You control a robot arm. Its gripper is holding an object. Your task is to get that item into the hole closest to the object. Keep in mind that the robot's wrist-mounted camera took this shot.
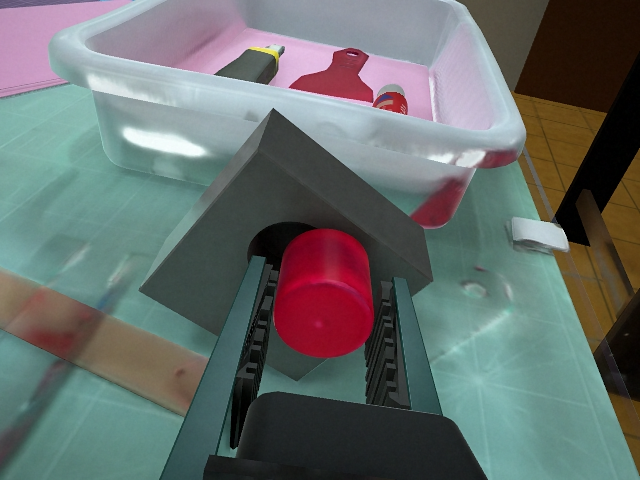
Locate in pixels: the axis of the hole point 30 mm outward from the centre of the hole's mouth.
(281, 324)
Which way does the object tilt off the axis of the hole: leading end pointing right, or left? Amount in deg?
0°
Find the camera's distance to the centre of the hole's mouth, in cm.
16.2 cm
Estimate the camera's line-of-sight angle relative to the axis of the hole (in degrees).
39°
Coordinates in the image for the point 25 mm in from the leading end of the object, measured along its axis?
(321, 315)
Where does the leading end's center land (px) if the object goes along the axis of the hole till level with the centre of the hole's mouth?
(325, 261)
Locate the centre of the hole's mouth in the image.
(292, 259)
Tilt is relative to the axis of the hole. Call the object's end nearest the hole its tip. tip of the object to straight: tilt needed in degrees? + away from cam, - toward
-4°
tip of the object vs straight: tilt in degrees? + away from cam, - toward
+4°
